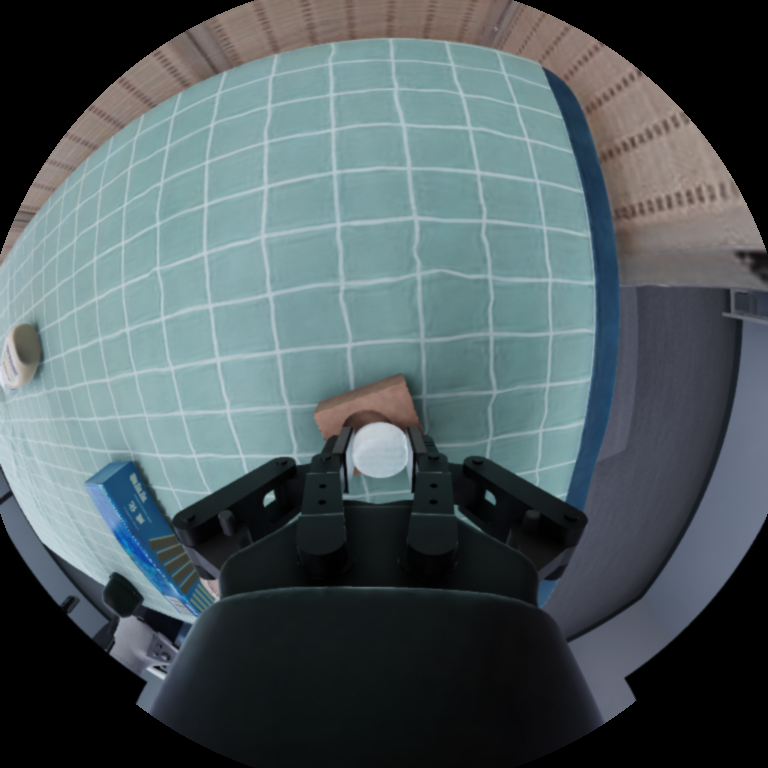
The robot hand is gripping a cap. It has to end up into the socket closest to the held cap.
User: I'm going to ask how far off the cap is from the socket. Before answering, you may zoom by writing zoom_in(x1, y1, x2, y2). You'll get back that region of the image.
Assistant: zoom_in(320, 380, 440, 500)
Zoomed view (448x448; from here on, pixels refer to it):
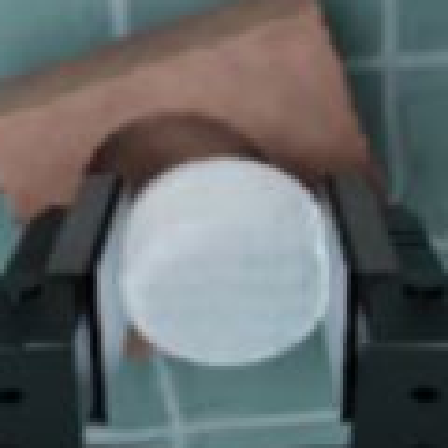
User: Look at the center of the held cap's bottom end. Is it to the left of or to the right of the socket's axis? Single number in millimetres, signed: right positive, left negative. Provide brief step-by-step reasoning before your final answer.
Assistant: Leading end at [224, 236], socket at [178, 205]
Gap along the axis ≈ 10.9 mm
Pushed straight in, it lands at [222, 205]
Its miss has a component of 44.0 px right
Scale that way ≈ 6.18 px/mm
Offset = 44.0 / 6.18 = 7.1 mm
So: +7.1
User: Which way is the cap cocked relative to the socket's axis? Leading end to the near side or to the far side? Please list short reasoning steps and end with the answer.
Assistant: Leading end at [224, 236]
10 mm back along its center line: [224, 281]
If it were straight, that would be at [226, 268]
The difference has a component of 13.5 px to the far side
At about 5.97 px/mm, that's 13.5 / 5.97 = 2.3 mm
Its back end leans asin(2.3 / 10) = 13° that way, so its leading end points to the near side
So: Near side
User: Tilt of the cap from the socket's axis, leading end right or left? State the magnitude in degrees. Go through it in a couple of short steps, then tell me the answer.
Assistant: Leading end at [224, 236]
10 mm back along its center line: [224, 281]
If it were straight, that would be at [226, 268]
The difference has a component of 1.3 px left
At about 6.94 px/mm, that's 1.3 / 6.94 = 0.2 mm
Its back end leans asin(0.2 / 10) = 1° that way, so its leading end points right
So: Right, 1°
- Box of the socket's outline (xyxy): [78, 112, 278, 291]
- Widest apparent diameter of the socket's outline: 201 px
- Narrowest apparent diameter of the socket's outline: 179 px
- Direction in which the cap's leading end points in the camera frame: [-0.02, -0.48, 0.88]
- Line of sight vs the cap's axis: 41°
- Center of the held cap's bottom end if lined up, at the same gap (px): [177, 236]
